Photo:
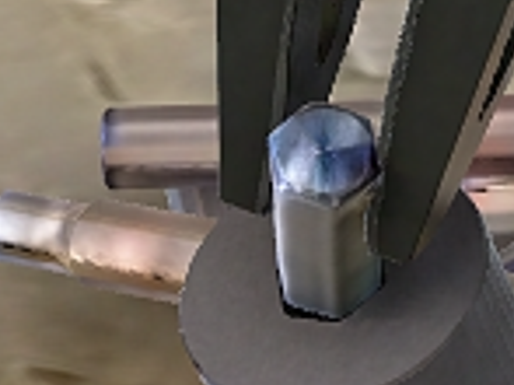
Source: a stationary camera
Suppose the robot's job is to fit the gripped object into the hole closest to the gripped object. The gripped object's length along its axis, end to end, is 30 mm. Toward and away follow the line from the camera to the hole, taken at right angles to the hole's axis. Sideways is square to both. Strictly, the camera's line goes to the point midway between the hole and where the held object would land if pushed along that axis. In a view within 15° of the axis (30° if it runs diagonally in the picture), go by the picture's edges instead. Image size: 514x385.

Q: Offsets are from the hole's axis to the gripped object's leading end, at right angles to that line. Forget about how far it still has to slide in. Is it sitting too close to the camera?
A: Yes
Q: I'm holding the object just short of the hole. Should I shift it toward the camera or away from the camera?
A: I should shift it away from the camera.
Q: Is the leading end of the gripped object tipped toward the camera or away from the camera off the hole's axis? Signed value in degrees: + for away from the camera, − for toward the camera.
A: 22
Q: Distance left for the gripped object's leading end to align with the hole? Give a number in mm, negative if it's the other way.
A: 0.1
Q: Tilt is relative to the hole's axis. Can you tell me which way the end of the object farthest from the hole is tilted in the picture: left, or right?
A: Right
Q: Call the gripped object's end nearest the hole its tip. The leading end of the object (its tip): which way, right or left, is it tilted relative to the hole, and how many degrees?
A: Left, 9°
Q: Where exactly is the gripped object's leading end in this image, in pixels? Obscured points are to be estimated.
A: [329, 271]
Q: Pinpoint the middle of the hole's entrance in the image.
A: [331, 276]
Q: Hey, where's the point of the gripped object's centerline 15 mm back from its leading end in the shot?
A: [326, 212]
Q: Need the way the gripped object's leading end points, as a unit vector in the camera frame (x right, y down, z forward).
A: [-0.05, 0.38, 0.92]
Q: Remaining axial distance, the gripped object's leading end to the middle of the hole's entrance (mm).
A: 1.9 mm
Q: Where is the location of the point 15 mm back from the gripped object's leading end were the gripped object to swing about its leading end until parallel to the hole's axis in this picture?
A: [283, 177]
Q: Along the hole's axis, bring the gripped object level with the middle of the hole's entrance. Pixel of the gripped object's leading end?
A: [334, 282]
